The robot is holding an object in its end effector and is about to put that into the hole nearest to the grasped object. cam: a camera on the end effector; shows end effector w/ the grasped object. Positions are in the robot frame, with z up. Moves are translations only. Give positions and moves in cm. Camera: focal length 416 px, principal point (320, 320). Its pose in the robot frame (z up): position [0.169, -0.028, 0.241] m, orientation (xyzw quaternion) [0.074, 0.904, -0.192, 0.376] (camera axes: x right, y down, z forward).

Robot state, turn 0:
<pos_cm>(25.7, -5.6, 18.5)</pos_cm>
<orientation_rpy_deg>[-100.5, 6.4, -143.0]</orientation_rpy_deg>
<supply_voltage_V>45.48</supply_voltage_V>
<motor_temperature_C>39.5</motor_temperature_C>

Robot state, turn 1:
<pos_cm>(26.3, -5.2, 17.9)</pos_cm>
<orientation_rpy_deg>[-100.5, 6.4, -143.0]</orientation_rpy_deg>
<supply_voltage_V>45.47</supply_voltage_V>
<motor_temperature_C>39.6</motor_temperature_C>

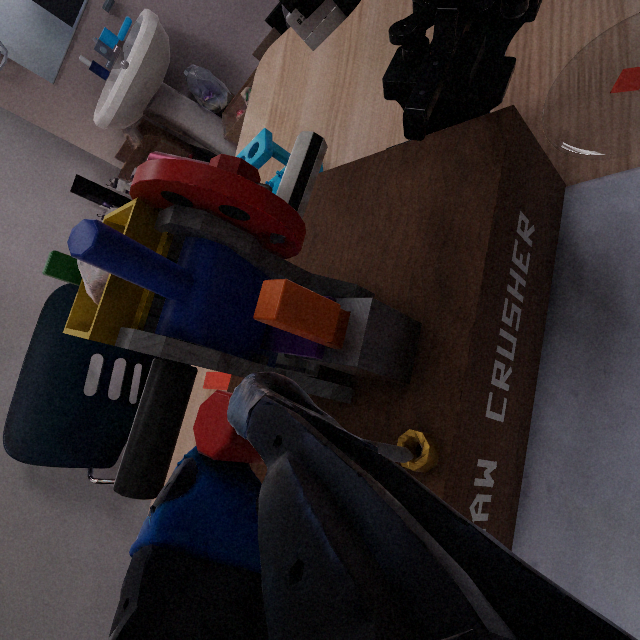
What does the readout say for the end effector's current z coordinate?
17.9
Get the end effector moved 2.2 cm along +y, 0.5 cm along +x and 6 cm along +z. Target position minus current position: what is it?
(0.5, 2.2, 6.0)
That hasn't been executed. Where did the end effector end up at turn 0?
(25.7, -5.6, 18.5)
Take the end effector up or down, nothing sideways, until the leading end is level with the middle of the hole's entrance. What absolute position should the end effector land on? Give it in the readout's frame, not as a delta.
(26.3, -5.2, 17.6)
